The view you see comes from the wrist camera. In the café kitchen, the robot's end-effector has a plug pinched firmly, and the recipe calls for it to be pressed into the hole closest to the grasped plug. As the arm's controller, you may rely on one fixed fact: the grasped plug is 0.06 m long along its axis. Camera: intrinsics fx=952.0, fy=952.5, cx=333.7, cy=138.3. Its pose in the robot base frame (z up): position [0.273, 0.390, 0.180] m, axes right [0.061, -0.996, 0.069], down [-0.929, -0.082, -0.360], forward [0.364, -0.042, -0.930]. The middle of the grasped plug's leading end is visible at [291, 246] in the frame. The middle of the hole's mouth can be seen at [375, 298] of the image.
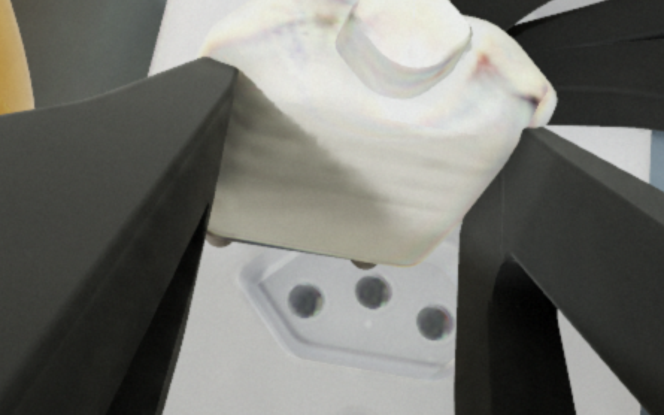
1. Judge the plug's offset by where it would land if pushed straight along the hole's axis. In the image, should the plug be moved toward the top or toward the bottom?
Bottom
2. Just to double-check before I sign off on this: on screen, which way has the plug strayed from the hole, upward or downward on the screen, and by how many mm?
Upward, 6.1 mm
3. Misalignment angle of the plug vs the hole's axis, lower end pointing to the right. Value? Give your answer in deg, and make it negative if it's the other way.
-8
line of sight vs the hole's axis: 13 degrees
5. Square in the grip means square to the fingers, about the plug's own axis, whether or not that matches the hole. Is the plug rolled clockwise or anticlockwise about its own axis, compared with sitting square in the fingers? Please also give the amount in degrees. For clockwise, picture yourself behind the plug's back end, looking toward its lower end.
anticlockwise, 3 degrees
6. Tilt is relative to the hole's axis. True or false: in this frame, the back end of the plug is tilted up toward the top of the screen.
True
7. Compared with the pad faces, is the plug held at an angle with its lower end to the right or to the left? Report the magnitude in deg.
left, 1 degree
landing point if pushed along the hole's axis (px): [290, 253]
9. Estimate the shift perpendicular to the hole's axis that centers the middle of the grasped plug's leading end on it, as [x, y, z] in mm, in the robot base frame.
[-5.4, -12.1, 0.0]
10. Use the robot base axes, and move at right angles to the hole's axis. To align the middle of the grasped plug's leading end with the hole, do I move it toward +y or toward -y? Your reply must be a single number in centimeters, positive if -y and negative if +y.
1.21
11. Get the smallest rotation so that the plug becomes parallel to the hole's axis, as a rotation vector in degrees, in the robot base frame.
[-7, -3, 0]
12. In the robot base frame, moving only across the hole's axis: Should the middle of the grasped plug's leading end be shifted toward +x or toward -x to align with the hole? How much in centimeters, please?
-x, 0.54 cm
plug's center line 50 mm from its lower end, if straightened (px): [307, 98]
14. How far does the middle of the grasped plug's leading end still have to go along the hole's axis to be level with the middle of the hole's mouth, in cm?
Hard to tell when looking along the axis: probably 0.00 to 0.90 cm. A look from the side would help.
